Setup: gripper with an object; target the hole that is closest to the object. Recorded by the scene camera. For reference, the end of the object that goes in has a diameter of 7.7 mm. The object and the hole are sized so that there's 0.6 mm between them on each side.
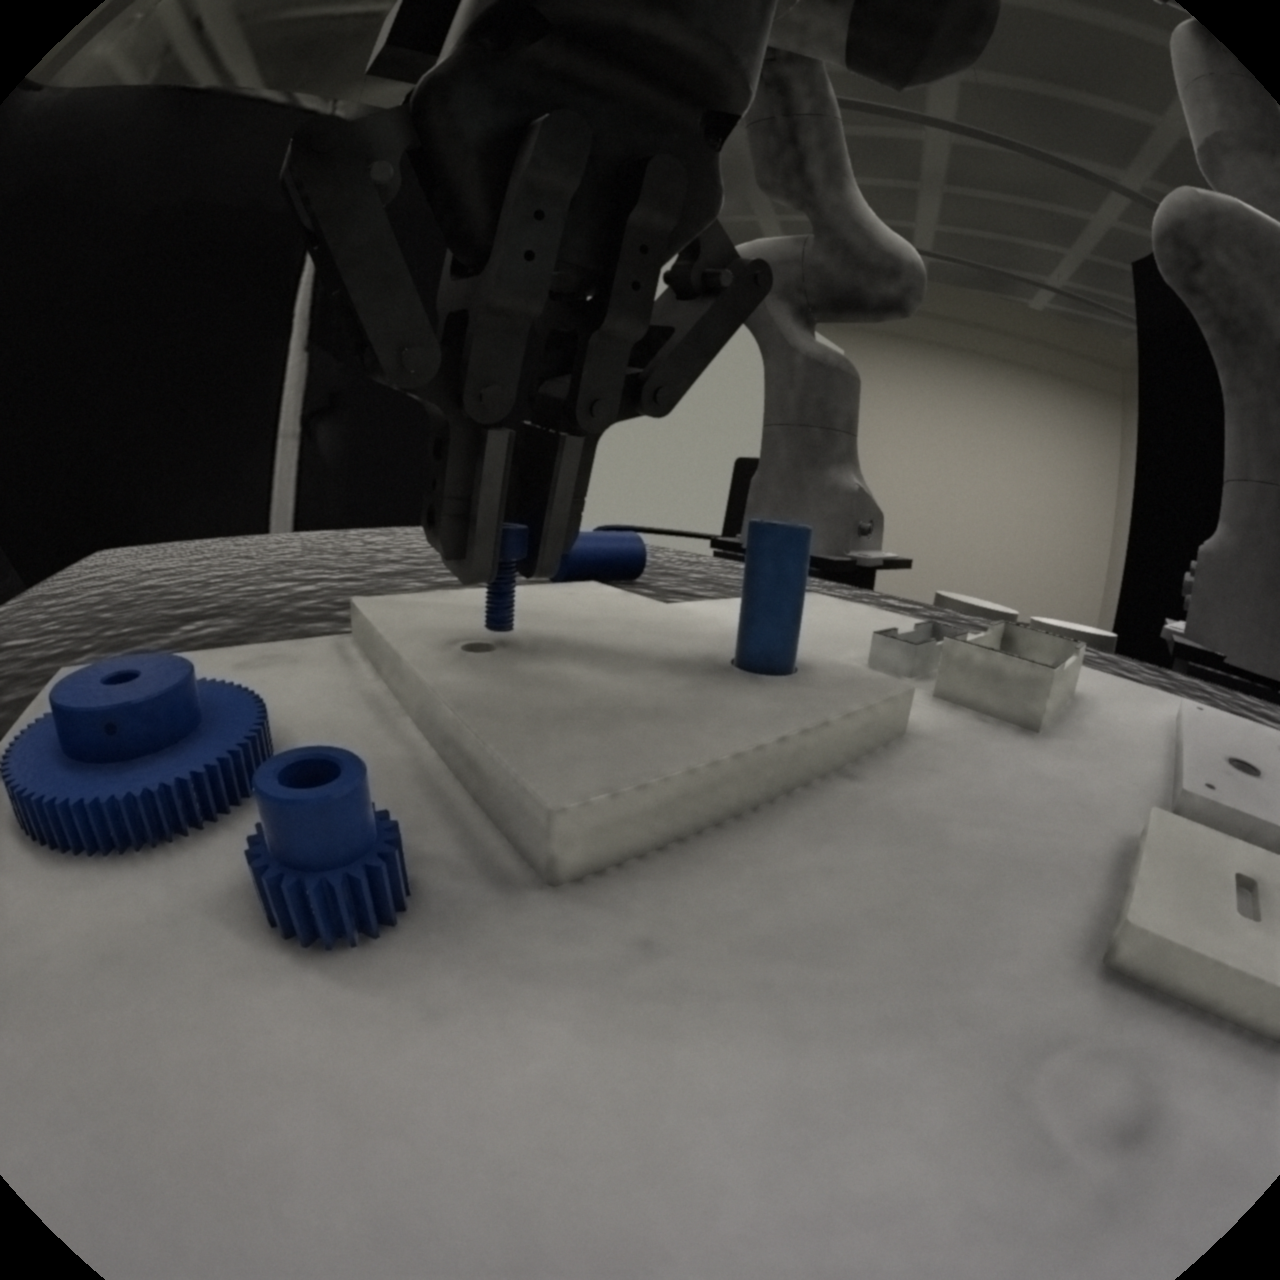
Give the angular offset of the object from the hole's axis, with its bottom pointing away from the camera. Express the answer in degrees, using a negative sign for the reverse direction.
+1

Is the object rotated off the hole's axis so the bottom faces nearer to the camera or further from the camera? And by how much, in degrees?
Further, 1 degree

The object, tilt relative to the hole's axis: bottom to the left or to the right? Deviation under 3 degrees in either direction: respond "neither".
neither

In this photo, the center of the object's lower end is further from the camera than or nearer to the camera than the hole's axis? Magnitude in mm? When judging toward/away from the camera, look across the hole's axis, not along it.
Further, 5.3 mm

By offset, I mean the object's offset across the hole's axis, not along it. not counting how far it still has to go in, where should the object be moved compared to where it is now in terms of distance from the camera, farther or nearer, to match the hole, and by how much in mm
nearer, 5.3 mm

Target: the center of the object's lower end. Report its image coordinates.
(499, 628)

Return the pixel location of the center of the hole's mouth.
(478, 646)

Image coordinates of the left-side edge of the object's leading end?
(483, 627)

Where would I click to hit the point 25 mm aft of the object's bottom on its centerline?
(503, 531)

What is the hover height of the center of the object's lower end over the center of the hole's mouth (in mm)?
3.4 mm

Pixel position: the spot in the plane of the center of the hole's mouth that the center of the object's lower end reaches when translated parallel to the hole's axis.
(499, 641)

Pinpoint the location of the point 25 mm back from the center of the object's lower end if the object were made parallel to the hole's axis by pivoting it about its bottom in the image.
(501, 531)
